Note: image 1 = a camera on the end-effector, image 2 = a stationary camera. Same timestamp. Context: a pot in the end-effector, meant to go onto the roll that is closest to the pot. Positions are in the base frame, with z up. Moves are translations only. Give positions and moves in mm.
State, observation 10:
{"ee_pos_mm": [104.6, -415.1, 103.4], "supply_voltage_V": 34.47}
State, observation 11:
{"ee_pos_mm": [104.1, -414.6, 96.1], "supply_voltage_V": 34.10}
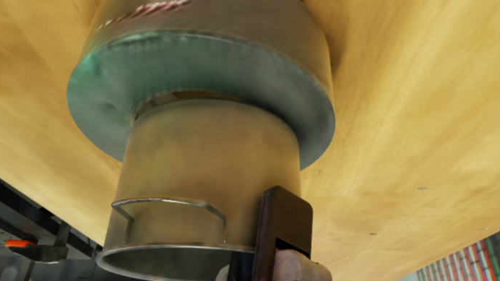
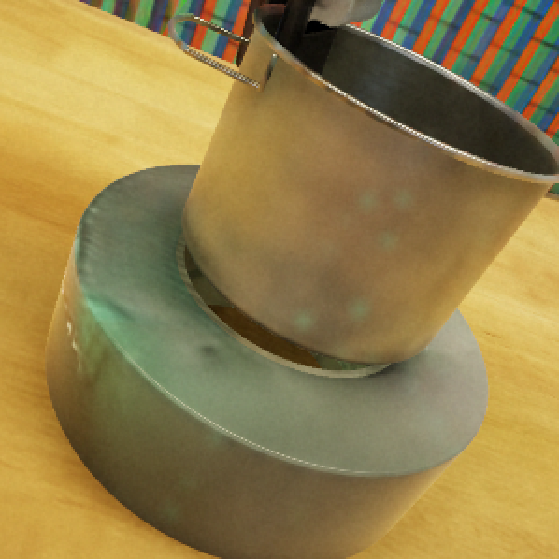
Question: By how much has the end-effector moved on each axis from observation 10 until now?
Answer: [-0.5, 0.5, -7.3]
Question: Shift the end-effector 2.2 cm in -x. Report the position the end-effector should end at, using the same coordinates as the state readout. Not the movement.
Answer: [82.1, -414.6, 96.1]
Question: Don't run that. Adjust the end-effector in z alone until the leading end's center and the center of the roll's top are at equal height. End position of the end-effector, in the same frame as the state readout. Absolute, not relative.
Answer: [104.1, -414.6, 92.8]
